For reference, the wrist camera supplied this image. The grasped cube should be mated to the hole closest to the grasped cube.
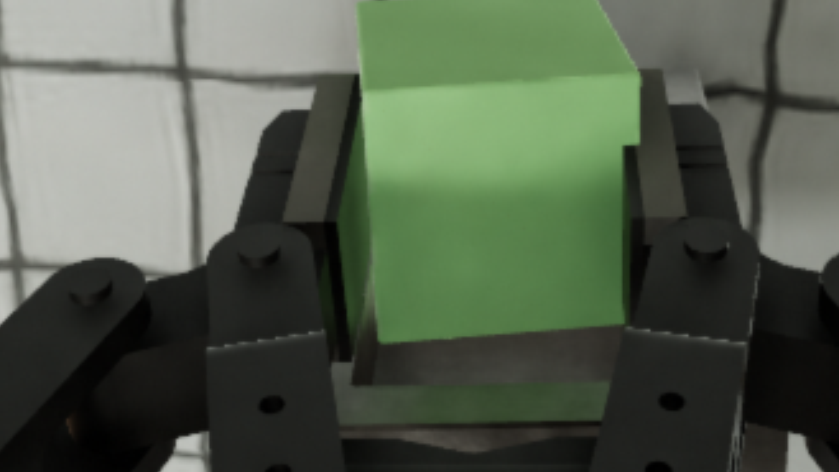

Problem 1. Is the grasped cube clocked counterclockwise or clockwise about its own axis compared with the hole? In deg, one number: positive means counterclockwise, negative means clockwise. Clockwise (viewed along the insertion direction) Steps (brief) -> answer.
Across its leading end, its midline runs from [373, 277] to [613, 259]
Matched to the hole, that would run from [373, 270] to [615, 267]
So it's rolled about 7° counterclockwise
=> 7
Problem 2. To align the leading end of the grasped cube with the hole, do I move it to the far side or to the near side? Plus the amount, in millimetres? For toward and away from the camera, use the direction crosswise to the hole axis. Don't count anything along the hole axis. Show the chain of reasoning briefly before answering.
Leading end at [494, 268], hole at [494, 299]
Gap along the axis ≈ 7.8 mm
Pushed straight in, it lands at [496, 314]
Its miss has a component of 14.9 px to the near side
Scale that way ≈ 3.84 px/mm
Offset = 14.9 / 3.84 = 3.9 mm
=> 3.9 mm to the far side
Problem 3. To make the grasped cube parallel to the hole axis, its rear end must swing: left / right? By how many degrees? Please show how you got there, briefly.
Leading end at [494, 268]
30 mm back along its center line: [488, 72]
If it were straight, that would be at [485, 78]
The difference has a component of 3.0 px right
At about 7.4 px/mm, that's 3.0 / 7.4 = 0.4 mm
Its rear end leans asin(0.4 / 30) = 1° that way, so its leading end points left
=> 1° left
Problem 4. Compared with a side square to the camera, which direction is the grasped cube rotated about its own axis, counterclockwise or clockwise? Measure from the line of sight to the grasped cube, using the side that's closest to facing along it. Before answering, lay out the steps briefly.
Across its leading end, its midline runs from [373, 277] to [613, 259]
Square to the camera, that would run from [373, 272] to [615, 265]
So it's rolled about 5° counterclockwise
=> Counterclockwise
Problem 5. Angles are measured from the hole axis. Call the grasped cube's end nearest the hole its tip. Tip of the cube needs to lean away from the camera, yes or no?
Yes
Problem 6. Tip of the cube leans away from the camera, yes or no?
No
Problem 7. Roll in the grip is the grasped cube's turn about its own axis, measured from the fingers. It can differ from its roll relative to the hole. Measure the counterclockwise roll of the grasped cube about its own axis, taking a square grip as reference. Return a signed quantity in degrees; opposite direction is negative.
8
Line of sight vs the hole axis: 57°
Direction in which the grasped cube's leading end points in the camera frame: [0.03, 0.94, 0.35]
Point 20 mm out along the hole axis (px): [488, 180]
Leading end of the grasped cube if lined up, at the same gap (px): [492, 254]
